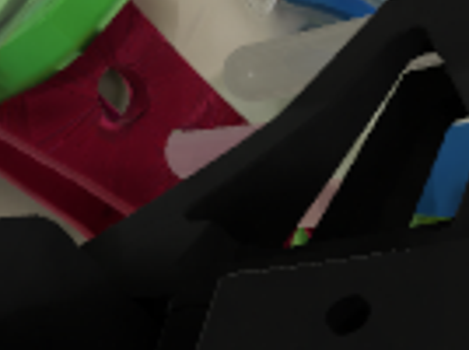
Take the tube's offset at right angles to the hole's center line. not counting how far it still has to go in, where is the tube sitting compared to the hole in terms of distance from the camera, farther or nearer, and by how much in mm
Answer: farther, 5 mm

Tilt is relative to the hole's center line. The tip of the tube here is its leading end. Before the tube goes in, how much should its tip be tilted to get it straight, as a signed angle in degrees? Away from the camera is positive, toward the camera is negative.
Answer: +19°

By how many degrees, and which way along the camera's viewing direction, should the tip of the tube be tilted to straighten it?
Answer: 19° away from the camera
